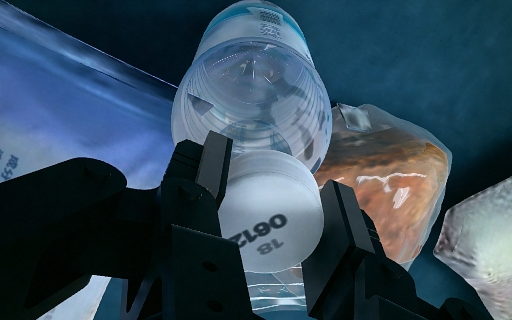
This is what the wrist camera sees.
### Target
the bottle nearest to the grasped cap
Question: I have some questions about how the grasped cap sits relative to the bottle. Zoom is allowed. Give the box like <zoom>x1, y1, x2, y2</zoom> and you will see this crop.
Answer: <zoom>140, 80, 360, 300</zoom>
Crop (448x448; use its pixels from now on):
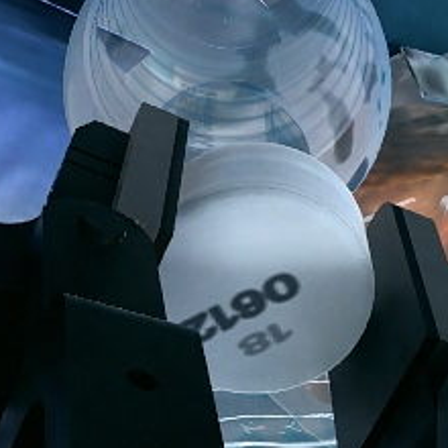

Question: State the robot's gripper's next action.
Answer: Move the grasped cap 4 mm left and 3 mm toward the camera. Then guide it straight on.
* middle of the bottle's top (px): (224, 205)
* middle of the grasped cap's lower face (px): (253, 239)
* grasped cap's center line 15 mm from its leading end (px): (254, 294)
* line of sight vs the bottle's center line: 26°
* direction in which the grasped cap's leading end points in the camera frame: [0.01, -0.41, 0.91]
